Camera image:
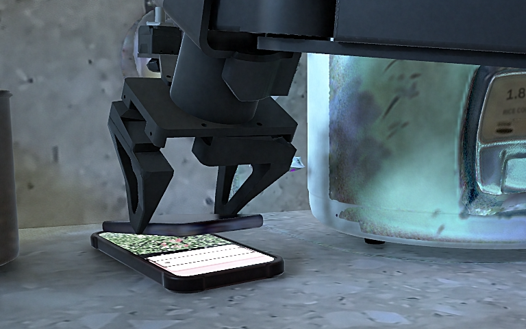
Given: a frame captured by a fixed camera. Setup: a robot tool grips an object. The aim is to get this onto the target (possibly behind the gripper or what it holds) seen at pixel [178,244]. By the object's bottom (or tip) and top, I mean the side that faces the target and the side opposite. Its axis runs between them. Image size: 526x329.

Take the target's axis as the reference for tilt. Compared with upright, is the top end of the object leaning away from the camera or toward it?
away
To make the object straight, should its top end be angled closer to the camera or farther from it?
It should be angled closer to the camera.
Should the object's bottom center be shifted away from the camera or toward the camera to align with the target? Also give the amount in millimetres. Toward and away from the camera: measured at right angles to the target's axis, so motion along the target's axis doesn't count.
Hard to tell from this view: probably between 4.0 mm toward and 10.0 mm away. A closer look or another angle would help.
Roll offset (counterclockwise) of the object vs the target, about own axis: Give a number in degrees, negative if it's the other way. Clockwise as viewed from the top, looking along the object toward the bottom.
2
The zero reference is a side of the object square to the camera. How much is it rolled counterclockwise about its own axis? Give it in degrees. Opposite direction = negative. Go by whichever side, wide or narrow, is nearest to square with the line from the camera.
27
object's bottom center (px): [177, 229]
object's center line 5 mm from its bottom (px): [176, 223]
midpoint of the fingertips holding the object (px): [179, 224]
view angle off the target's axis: 78 deg
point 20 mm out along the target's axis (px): [177, 217]
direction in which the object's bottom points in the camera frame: [0.08, 1.00, -0.02]
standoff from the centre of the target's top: 11.3 mm
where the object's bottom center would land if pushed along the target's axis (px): [177, 245]
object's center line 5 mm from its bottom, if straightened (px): [177, 223]
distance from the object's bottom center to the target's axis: 0.6 mm
